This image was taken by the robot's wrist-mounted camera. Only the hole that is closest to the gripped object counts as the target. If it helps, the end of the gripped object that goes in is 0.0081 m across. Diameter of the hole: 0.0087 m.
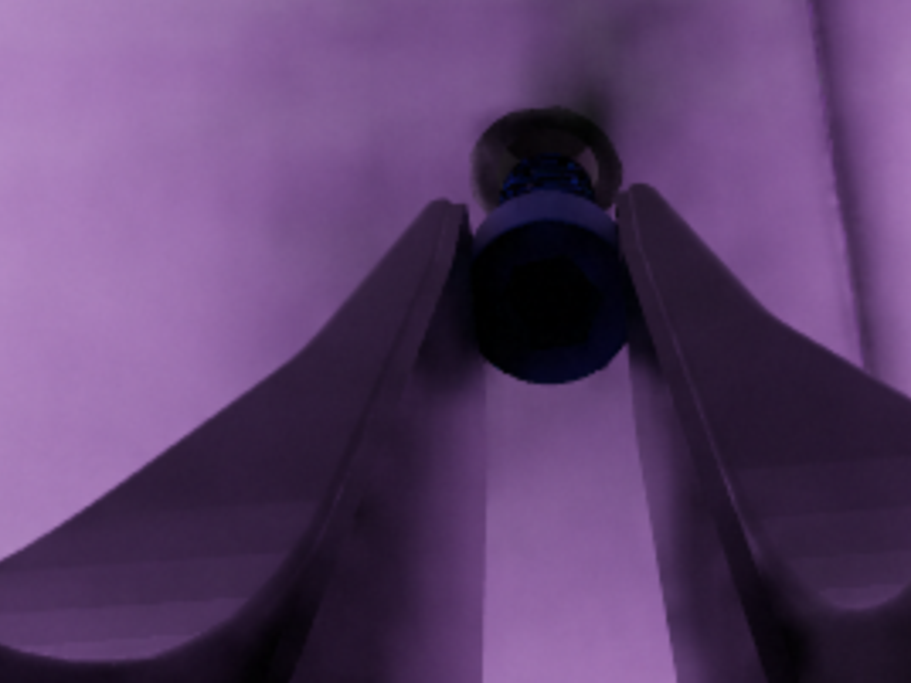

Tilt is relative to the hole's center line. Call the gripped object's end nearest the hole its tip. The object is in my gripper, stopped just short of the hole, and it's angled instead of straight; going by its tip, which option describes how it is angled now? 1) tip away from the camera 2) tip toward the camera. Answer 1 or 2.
1
